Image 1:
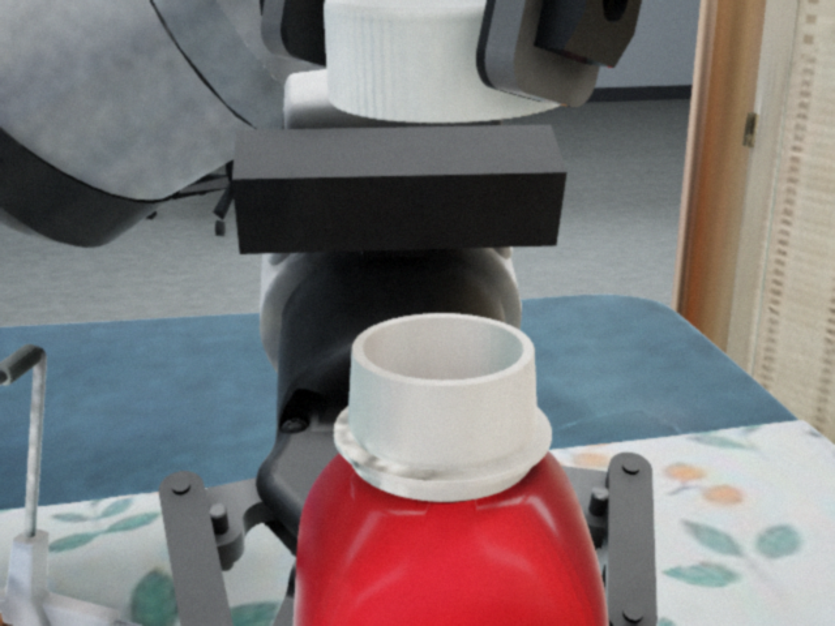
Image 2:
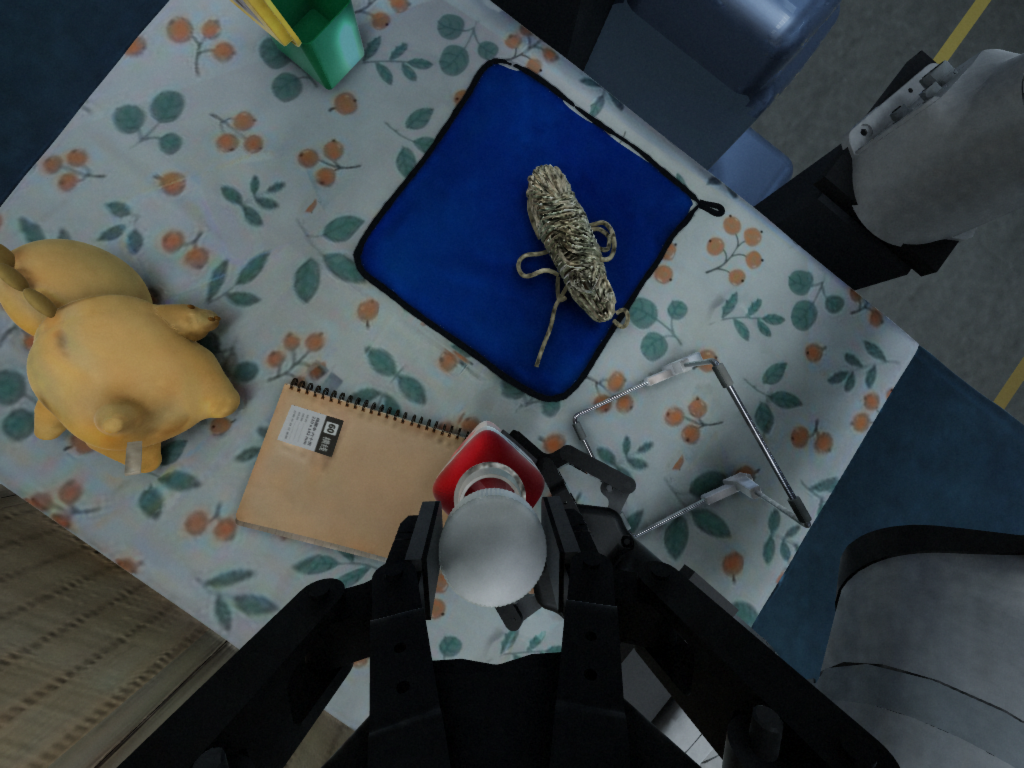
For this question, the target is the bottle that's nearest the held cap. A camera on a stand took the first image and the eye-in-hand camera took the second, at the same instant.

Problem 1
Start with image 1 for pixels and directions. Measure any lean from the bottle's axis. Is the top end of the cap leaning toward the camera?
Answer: Yes

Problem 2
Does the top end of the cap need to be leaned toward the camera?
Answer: No

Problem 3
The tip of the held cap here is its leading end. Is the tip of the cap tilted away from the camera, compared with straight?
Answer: Yes

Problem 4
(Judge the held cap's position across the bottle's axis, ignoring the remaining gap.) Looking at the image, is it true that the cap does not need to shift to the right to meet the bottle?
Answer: Yes

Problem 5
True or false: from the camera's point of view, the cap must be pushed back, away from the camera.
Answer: False

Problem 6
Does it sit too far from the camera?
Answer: Yes.

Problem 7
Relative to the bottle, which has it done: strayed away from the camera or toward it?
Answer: away
